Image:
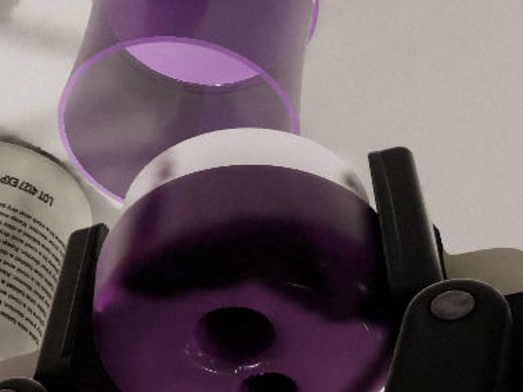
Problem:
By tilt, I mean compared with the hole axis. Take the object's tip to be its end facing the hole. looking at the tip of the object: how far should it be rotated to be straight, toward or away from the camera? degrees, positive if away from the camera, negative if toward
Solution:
-5°

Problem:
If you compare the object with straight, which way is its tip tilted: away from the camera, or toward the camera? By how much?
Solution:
Away from the camera, 5 degrees

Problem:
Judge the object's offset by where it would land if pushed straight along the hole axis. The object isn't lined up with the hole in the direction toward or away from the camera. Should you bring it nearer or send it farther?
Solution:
Farther

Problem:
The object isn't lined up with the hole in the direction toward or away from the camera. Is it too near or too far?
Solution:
Too near

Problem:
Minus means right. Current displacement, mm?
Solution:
-13.8 mm

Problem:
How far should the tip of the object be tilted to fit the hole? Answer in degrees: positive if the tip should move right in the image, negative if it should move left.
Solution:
+6°

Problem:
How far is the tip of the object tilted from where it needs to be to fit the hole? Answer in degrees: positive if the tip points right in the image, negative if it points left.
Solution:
-6°

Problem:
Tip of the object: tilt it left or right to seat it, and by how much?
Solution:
Right by 6°
